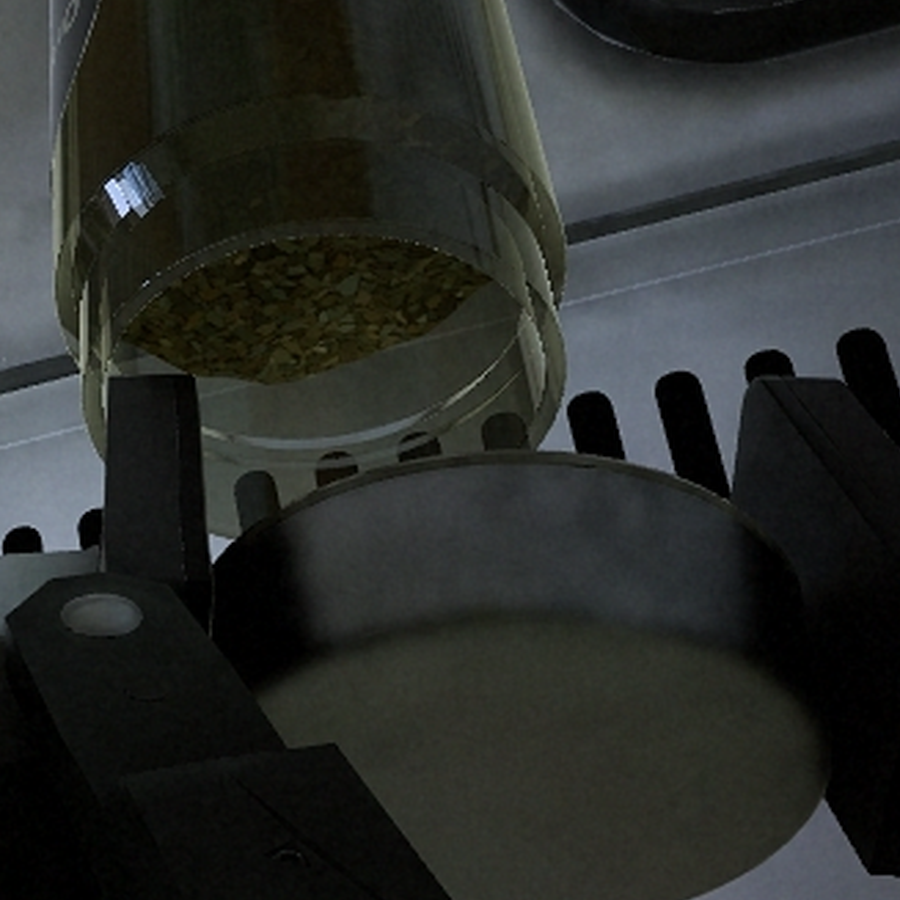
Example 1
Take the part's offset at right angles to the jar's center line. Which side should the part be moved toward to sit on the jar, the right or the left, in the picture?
left
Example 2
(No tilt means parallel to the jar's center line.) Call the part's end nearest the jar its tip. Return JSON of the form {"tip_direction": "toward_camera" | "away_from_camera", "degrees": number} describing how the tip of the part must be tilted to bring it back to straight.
{"tip_direction": "away_from_camera", "degrees": 2}
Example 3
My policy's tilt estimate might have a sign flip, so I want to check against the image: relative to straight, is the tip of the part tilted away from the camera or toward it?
The tip is tilted toward the camera.
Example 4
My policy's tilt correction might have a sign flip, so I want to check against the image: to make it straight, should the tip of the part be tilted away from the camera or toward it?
The tip should be tilted away from the camera.
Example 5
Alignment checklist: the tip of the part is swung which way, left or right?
right
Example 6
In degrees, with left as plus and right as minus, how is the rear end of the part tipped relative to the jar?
+3°
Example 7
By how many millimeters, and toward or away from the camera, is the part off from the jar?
3 mm away from the camera.
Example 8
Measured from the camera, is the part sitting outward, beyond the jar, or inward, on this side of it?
Outward
